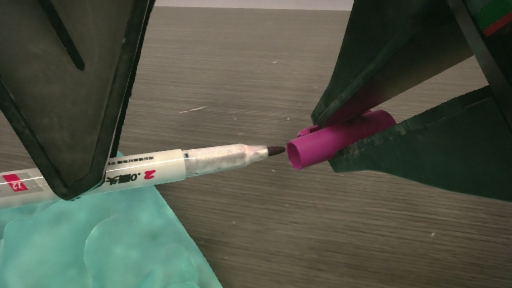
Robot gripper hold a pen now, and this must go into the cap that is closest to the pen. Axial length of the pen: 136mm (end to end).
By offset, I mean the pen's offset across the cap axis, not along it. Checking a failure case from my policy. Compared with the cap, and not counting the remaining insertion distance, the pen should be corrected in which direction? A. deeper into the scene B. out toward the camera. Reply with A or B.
B
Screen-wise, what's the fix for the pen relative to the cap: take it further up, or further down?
Take it further down on the screen.
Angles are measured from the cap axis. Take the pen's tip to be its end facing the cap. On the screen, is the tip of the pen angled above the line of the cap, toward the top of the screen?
No
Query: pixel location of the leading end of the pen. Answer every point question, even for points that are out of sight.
(285, 148)
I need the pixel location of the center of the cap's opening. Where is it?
(293, 155)
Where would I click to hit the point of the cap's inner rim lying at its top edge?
(289, 143)
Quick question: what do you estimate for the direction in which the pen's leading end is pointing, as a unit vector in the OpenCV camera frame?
[0.93, -0.13, 0.34]
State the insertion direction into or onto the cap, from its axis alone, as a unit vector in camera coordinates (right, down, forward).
[0.89, -0.29, 0.34]
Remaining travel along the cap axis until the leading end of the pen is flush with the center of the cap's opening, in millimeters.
1 mm
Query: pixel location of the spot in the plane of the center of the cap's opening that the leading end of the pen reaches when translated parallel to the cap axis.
(288, 147)
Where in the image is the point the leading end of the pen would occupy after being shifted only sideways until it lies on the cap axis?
(290, 157)
